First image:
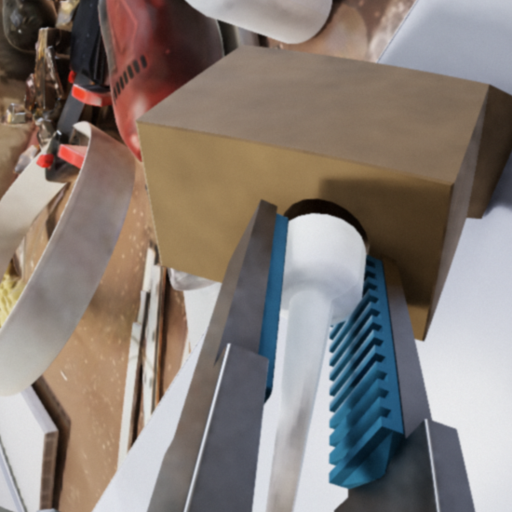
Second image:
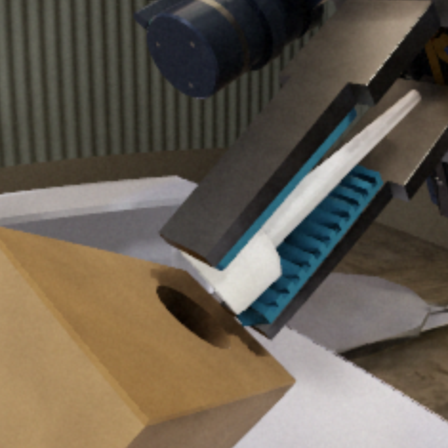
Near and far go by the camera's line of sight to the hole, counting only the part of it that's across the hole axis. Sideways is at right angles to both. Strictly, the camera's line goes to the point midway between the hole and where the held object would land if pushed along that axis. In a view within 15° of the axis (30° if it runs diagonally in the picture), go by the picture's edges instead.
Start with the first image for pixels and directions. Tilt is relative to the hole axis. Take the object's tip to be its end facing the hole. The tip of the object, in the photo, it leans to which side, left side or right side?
left
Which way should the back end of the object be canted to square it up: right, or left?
It should be canted left.
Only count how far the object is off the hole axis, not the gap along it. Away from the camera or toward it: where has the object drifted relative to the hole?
Toward it
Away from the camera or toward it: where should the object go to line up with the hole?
Away from it
